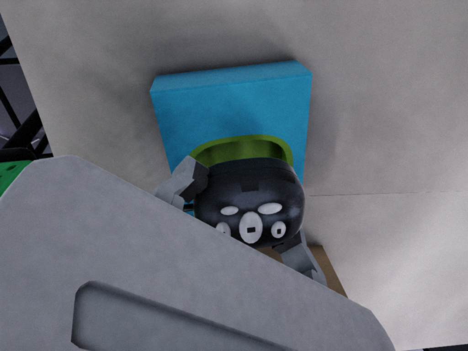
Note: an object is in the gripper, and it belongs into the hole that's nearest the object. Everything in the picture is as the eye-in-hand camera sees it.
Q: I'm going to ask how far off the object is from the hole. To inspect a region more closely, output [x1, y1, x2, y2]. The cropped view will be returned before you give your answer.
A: [150, 110, 340, 300]
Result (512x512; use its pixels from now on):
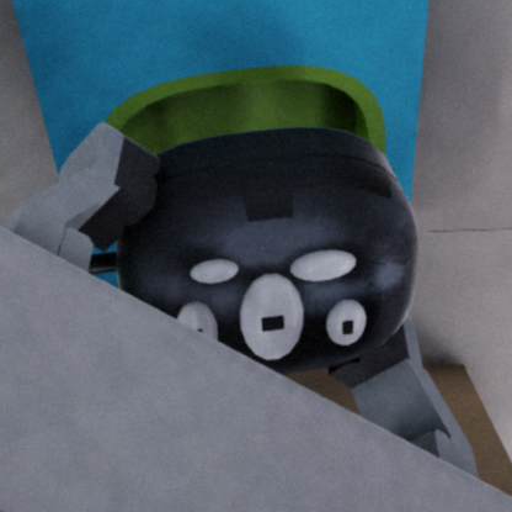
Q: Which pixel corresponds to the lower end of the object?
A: (257, 223)
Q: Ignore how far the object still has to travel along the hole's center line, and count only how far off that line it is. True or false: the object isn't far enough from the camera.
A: True
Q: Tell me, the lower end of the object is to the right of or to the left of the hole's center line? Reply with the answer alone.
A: right
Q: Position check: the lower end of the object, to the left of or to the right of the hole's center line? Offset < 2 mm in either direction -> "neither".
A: neither
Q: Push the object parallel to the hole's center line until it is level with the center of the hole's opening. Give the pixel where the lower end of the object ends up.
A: (245, 174)
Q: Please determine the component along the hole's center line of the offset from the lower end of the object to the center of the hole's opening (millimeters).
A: 21 mm
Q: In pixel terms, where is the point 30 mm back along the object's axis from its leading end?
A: (276, 310)
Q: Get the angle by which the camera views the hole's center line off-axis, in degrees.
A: 36.7 degrees
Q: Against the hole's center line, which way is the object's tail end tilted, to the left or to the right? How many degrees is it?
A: left, 0.6 degrees
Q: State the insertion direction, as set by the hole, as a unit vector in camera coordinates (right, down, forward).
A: [-0.12, -0.58, 0.81]
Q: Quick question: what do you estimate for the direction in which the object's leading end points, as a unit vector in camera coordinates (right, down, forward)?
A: [-0.10, -0.55, 0.83]
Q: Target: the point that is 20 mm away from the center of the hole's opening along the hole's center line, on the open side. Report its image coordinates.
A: (254, 225)
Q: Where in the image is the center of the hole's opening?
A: (242, 177)
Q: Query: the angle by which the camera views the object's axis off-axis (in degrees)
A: 37.9 degrees
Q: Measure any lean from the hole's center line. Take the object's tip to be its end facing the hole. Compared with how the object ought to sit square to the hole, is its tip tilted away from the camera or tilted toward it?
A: Away from the camera
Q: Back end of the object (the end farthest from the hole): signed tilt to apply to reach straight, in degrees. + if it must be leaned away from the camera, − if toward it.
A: 2.5°
